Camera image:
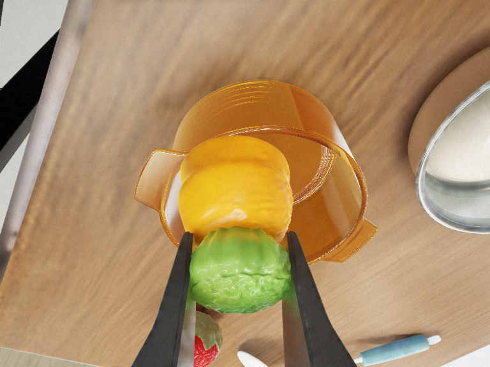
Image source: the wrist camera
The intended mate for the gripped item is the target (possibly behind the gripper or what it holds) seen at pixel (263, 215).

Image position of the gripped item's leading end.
[235, 174]

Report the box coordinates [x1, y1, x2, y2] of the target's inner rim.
[164, 135, 361, 272]

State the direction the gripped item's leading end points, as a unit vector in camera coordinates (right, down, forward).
[-0.03, -0.75, 0.66]

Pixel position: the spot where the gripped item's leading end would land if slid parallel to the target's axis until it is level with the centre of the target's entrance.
[235, 165]

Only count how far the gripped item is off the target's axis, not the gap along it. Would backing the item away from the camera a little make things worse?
No

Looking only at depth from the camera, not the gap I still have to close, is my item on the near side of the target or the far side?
It's on the near side.

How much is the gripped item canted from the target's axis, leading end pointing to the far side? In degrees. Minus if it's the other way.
-8

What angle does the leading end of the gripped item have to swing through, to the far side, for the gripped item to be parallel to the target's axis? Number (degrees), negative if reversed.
8
